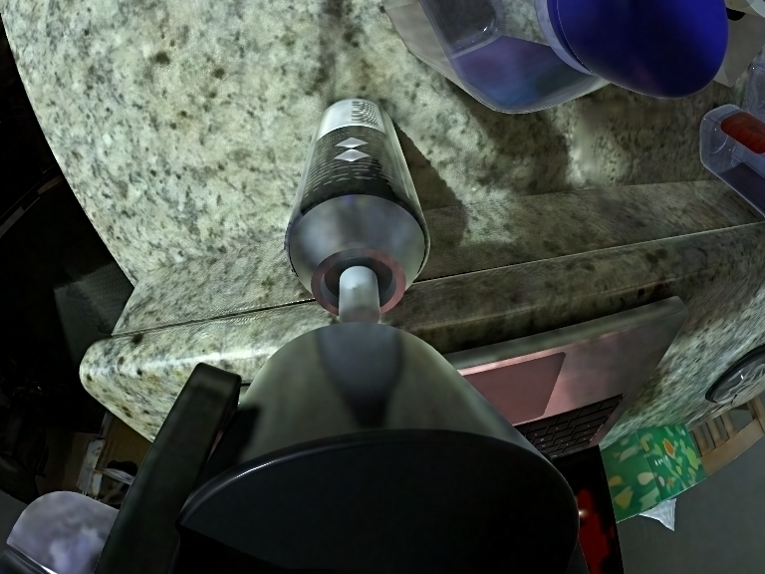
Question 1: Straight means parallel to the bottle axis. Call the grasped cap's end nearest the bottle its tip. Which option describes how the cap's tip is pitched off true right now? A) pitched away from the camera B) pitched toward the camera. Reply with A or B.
A
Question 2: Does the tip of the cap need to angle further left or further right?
Further right
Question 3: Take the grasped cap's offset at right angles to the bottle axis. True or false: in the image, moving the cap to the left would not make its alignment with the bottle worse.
False
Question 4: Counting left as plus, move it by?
-1.9 mm
